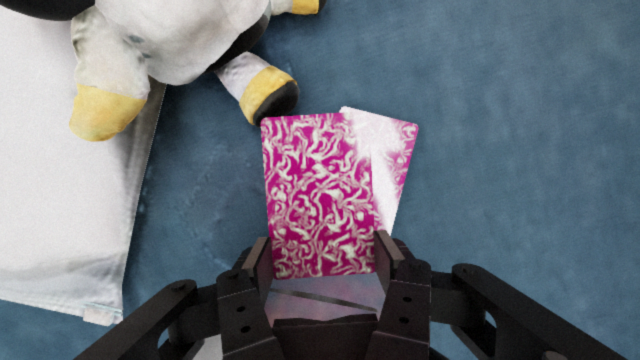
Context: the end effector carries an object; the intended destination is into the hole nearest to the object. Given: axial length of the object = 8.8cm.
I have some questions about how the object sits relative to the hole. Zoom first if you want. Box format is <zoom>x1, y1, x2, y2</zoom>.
<zoom>180, 60, 480, 360</zoom>
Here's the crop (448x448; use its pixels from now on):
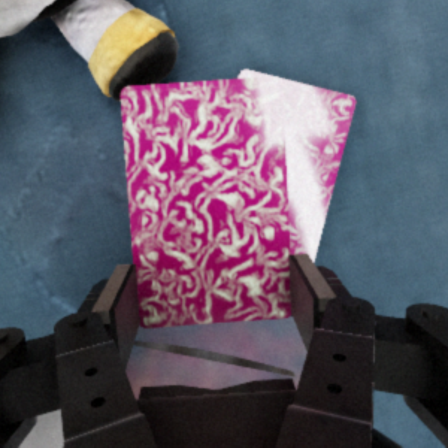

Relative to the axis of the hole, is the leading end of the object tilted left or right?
Right

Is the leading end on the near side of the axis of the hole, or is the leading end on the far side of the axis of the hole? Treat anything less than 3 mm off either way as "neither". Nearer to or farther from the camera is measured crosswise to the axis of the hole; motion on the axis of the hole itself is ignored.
neither
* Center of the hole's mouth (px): [210, 355]
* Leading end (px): [216, 323]
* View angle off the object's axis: 65.9°
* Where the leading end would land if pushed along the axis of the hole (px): [209, 354]
